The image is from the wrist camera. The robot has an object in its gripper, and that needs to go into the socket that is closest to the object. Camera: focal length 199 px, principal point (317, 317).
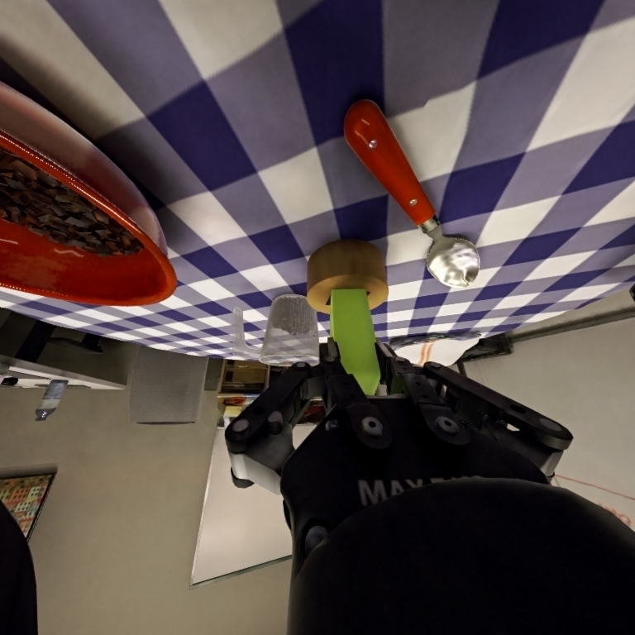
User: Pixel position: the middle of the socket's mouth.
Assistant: (346, 298)
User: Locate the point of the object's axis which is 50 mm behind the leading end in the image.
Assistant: (351, 343)
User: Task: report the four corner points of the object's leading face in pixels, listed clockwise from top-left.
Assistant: (332, 287), (365, 288), (359, 307), (330, 307)
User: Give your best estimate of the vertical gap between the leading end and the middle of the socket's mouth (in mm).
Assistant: 3 mm
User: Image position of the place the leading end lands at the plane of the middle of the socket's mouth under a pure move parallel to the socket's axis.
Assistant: (346, 295)
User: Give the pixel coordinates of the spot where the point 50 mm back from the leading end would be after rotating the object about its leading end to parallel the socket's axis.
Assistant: (350, 347)
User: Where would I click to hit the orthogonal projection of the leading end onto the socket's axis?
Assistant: (347, 301)
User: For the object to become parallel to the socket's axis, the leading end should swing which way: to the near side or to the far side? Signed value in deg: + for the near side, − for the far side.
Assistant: 11
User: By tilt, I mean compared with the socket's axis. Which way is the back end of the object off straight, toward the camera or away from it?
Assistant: Toward the camera, by 11°.
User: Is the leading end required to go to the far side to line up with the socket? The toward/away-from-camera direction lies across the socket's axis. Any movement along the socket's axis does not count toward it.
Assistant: yes
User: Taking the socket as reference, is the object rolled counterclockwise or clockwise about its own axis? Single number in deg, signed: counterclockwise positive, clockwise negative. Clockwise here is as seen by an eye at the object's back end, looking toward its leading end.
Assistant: 11
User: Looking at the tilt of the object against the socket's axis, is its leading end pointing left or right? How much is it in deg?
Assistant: left, 2°
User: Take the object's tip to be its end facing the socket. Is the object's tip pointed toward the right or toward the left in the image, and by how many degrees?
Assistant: Toward the left, 2°
